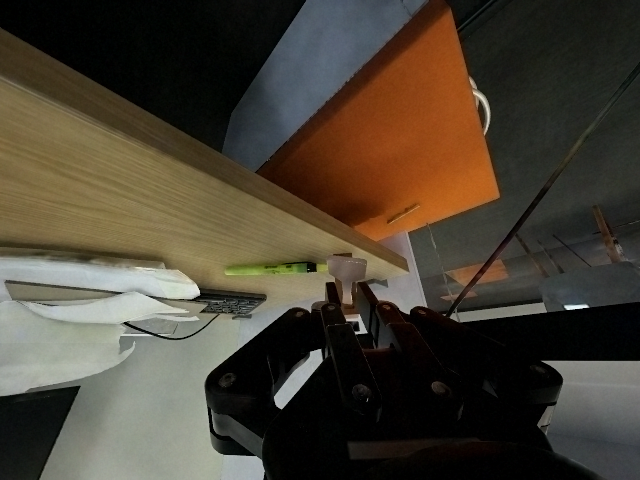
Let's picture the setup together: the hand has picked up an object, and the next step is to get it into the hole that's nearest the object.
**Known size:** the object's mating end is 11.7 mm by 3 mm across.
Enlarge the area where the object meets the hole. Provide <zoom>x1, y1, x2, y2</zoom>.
<zoom>300, 230, 400, 330</zoom>
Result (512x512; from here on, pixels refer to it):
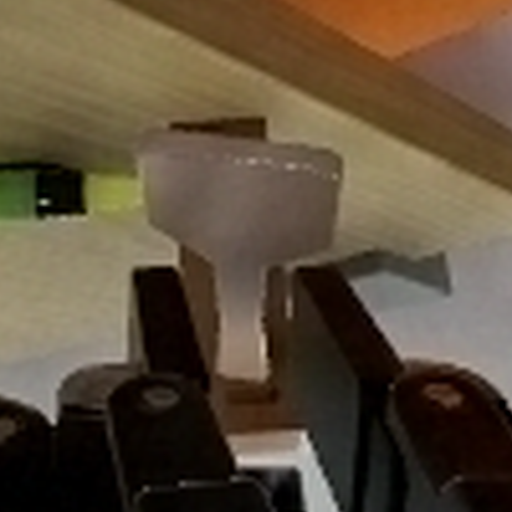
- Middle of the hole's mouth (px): [251, 396]
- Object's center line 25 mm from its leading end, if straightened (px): [240, 350]
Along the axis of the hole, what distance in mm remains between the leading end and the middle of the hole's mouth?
Unclear from nearly end-on: probably 0 to 13 mm. A side view would help.
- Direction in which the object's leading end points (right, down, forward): [0.12, 0.43, 0.89]
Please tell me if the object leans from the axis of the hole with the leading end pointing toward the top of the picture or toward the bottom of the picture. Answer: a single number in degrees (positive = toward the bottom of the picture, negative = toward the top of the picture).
-1.4
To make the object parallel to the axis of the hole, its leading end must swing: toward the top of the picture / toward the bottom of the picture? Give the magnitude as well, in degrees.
1.4 degrees down
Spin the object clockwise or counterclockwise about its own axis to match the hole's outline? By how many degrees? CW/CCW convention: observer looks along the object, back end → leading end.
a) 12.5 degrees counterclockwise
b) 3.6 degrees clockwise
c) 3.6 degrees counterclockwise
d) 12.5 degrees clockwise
a
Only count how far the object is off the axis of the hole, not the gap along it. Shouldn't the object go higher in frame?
No
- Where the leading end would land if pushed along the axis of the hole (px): [242, 378]
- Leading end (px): [242, 372]
